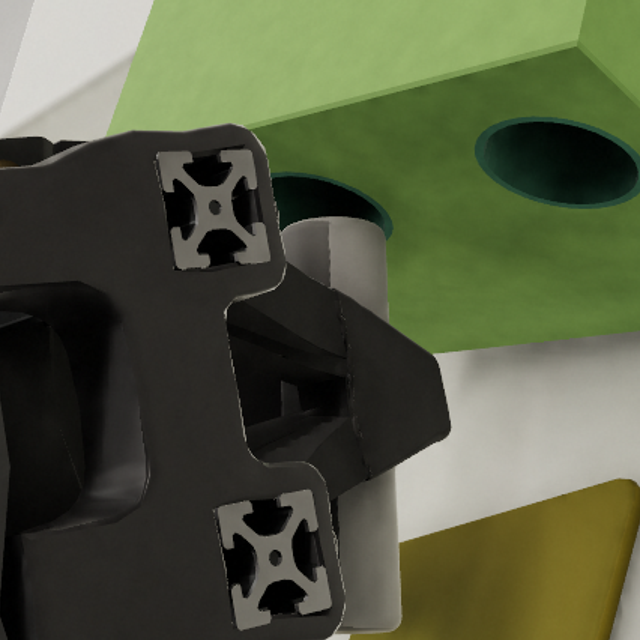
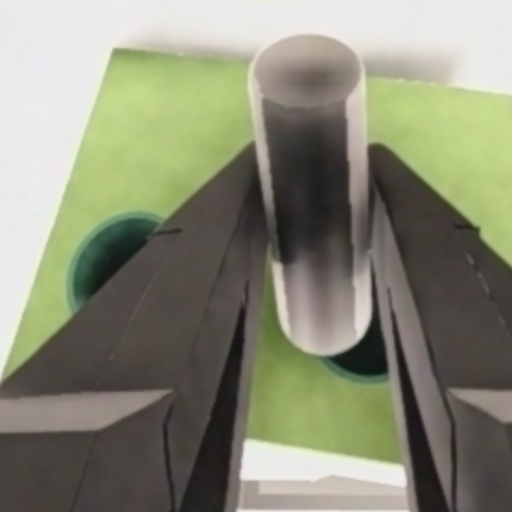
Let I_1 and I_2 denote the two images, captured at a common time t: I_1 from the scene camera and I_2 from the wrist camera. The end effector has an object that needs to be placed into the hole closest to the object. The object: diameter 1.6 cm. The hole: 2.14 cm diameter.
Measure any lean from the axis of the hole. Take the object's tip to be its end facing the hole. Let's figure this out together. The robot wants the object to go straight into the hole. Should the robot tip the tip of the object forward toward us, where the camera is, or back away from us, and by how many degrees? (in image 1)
Back away from us, 9 degrees.

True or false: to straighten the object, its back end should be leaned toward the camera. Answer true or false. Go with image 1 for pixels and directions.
true

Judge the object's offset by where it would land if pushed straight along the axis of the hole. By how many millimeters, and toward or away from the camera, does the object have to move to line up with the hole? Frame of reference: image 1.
7.5 mm away from the camera.

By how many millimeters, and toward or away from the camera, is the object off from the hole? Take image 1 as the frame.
7.5 mm toward the camera.

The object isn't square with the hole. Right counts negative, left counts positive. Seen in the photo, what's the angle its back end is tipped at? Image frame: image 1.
-17°

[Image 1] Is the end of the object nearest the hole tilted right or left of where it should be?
left

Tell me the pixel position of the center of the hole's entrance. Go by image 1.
[317, 212]

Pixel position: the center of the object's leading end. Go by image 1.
[331, 228]

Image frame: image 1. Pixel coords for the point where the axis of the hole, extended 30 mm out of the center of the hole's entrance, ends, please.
[268, 387]

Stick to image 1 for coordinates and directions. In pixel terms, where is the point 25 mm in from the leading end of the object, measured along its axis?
[336, 393]

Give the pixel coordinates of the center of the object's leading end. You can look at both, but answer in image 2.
[325, 314]

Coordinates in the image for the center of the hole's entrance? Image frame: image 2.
[367, 309]

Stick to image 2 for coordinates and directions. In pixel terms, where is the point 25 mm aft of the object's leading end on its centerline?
[318, 223]

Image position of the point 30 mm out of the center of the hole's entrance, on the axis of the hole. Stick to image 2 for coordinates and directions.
[372, 262]

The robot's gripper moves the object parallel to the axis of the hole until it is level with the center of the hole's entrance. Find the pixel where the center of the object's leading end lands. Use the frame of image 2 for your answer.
[325, 321]

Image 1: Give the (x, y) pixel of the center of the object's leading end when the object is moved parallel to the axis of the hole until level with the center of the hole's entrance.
[340, 195]

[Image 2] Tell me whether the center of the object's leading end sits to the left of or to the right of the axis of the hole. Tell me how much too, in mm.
7.7 mm left
